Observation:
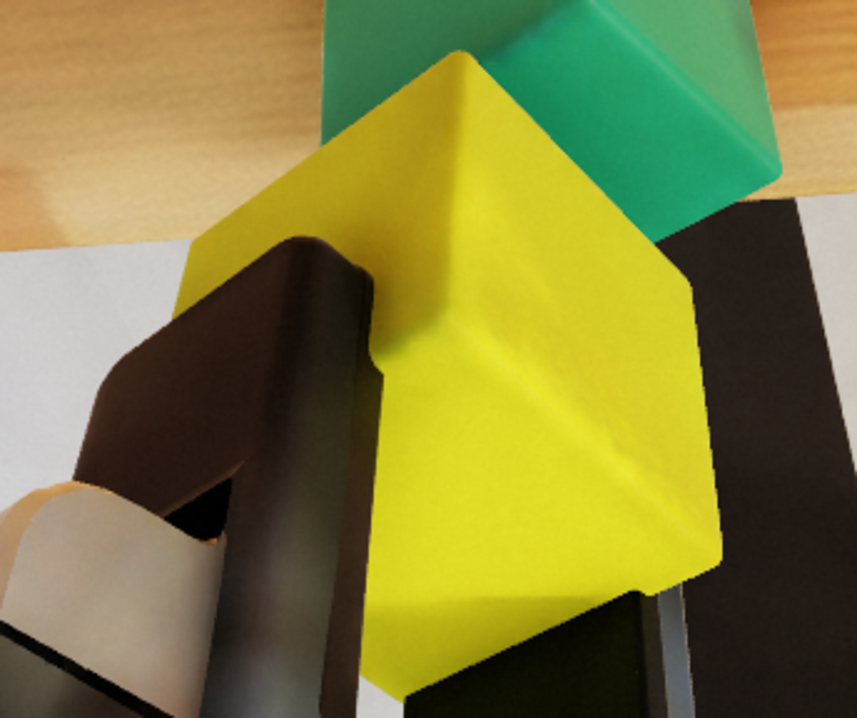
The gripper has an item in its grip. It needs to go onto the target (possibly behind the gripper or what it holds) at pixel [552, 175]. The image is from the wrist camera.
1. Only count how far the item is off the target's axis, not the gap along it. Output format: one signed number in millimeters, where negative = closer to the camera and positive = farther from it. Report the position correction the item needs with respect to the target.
3.4

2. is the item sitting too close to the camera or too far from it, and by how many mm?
too close to the camera, 3.4 mm

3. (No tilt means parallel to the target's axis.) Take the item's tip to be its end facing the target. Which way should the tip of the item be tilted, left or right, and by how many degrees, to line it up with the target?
Left, 2.7 degrees

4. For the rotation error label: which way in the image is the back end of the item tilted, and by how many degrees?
Left, 2.7°

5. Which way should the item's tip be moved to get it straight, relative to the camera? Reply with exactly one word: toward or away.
toward

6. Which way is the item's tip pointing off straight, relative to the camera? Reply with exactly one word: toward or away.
away

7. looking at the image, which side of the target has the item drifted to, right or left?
left
